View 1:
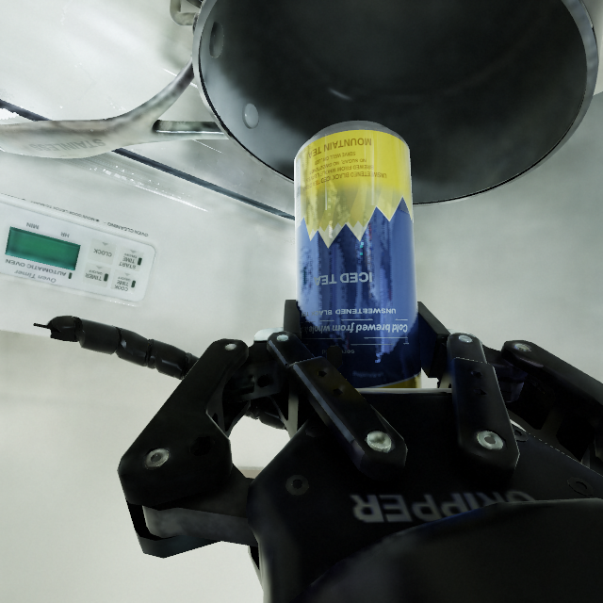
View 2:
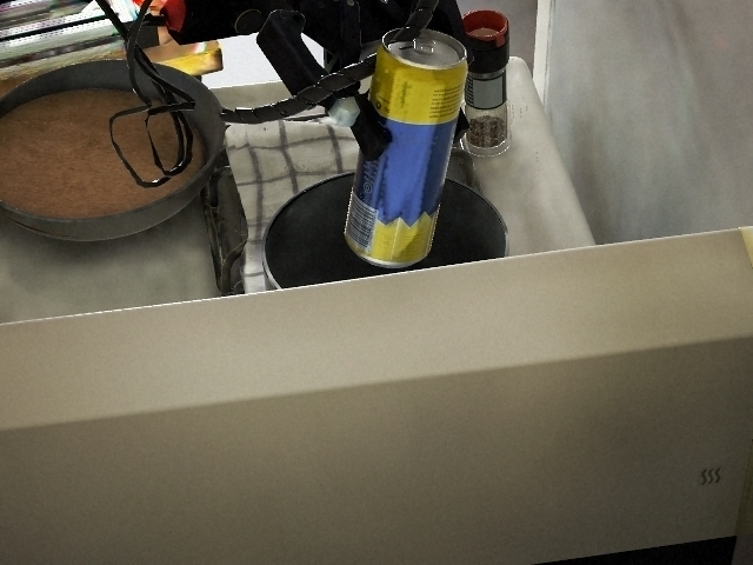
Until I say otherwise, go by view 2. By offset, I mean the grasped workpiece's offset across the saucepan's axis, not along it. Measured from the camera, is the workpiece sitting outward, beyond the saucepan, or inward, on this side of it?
Inward
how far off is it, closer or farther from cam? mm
closer, 12.3 mm
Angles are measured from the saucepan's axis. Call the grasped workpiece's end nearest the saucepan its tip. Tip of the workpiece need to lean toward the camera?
No
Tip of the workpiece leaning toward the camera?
Yes
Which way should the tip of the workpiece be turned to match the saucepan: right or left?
Right
